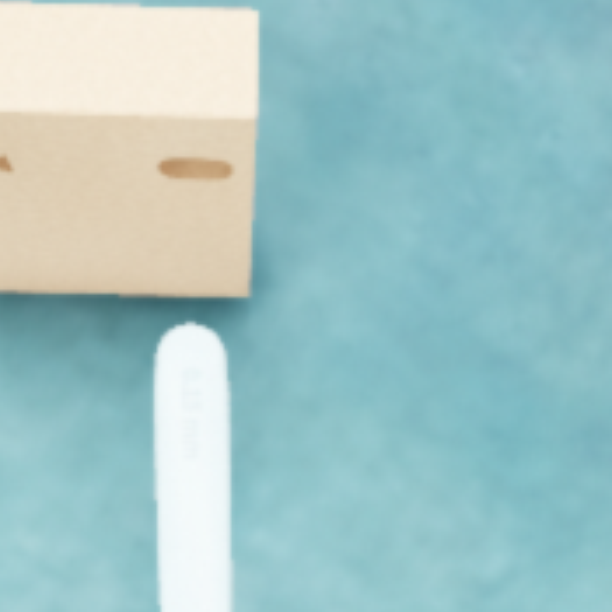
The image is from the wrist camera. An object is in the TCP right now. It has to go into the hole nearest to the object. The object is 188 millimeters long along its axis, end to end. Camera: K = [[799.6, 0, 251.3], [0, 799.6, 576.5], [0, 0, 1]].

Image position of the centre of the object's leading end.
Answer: (191, 325)

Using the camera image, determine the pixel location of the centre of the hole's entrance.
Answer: (195, 169)

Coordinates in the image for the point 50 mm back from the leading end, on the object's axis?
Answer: (189, 554)

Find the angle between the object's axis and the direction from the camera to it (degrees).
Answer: 61.7°

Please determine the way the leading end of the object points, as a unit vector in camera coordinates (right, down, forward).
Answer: [-0.01, -0.98, 0.19]

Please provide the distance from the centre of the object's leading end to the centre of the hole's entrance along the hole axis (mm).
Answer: 33 mm

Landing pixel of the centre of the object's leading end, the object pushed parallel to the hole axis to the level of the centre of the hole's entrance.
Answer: (194, 170)

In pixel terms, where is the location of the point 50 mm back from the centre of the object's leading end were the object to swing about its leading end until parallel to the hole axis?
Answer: (186, 560)

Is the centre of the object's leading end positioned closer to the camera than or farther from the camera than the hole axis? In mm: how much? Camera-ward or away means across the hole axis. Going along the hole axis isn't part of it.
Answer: 0 mm

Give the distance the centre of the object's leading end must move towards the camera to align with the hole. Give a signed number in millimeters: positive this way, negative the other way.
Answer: 0

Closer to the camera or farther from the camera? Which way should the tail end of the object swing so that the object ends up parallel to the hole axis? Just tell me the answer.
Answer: farther

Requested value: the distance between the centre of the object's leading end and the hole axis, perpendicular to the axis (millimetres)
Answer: 0 mm
